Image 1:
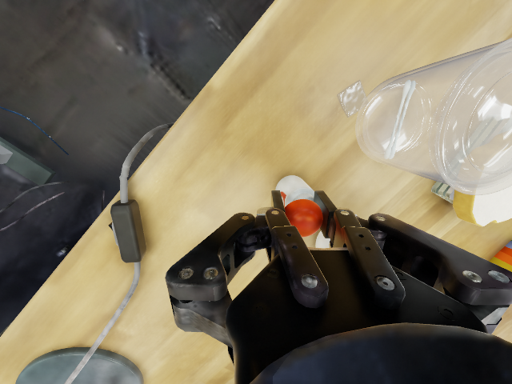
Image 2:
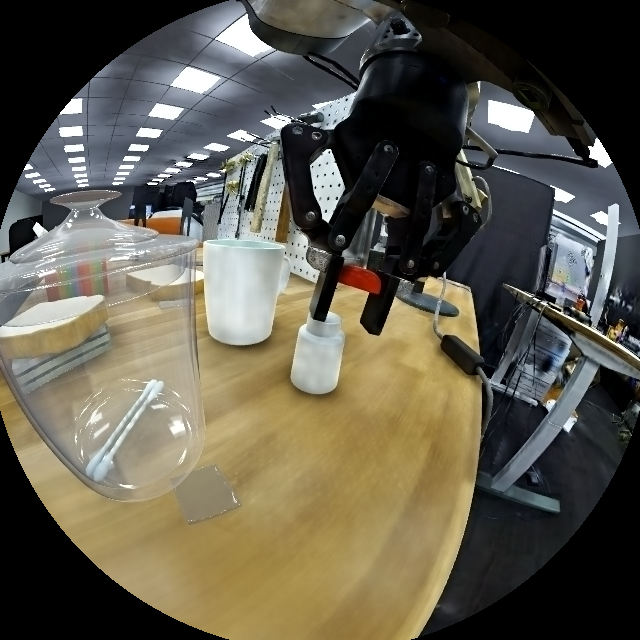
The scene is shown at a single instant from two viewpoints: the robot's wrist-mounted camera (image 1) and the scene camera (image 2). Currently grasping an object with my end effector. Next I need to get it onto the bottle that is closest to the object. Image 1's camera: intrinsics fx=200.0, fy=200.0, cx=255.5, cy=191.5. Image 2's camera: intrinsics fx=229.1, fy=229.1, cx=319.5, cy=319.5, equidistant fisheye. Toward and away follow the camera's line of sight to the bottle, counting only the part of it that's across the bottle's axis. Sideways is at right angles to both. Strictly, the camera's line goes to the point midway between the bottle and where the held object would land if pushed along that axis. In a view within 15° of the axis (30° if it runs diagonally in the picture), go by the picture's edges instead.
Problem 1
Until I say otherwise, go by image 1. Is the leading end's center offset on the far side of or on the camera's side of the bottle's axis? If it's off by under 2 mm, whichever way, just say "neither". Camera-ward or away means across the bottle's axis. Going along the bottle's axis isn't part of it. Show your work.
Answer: Image 1: leading end at (301, 215), bottle at (307, 208)
Image 2: leading end at (355, 287), bottle at (325, 316)
Let g be the gap along the axis, d the offset away from image 1's camera, and s the offset to the right in image 1
s ≈ -7.4 mm
In image 1 it looks 1.0 mm out along the axis: 0.54 g + 0.84 d + 0.03 s = 1.0
In image 2 it looks 20.3 mm out along the axis: 0.94 g + 0.22 d - 0.28 s = 20.3
Solving: g = 22.4 mm, d = -13.0 mm
=> Camera's side
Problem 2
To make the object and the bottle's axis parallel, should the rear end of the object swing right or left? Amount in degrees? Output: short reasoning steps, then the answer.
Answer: Leading end at (301, 215)
10 mm back along its center line: (303, 224)
If it were straight, that would be at (305, 222)
The difference has a component of 2.9 px left
At about 1.43 px/mm, that's 2.9 / 1.43 = 2.0 mm
Its rear end leans asin(2.0 / 10) = 12° that way, so its leading end points right
=> 12° right
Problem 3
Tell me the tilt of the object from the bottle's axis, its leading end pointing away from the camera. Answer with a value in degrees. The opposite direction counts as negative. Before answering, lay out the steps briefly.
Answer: Leading end at (301, 215)
10 mm back along its center line: (303, 224)
If it were straight, that would be at (305, 222)
The difference has a component of 0.2 px away from the camera
At about 1.22 px/mm, that's 0.2 / 1.22 = 0.2 mm
Its rear end leans asin(0.2 / 10) = 1° that way, so its leading end points towards the camera
=> -1
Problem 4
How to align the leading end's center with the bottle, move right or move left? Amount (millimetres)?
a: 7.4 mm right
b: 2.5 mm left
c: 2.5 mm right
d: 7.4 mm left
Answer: a
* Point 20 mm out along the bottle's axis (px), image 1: (316, 219)
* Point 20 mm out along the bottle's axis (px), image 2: (330, 285)
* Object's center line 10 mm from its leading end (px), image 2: (360, 271)
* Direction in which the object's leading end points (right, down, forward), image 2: [-0.28, 0.94, 0.20]
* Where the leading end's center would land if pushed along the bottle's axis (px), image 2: (348, 321)
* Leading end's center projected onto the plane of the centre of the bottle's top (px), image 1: (292, 204)
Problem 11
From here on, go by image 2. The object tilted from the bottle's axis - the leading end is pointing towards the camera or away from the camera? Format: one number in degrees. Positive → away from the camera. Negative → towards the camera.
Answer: -10
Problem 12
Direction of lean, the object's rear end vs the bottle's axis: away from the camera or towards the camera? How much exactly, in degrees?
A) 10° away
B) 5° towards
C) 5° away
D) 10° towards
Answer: A
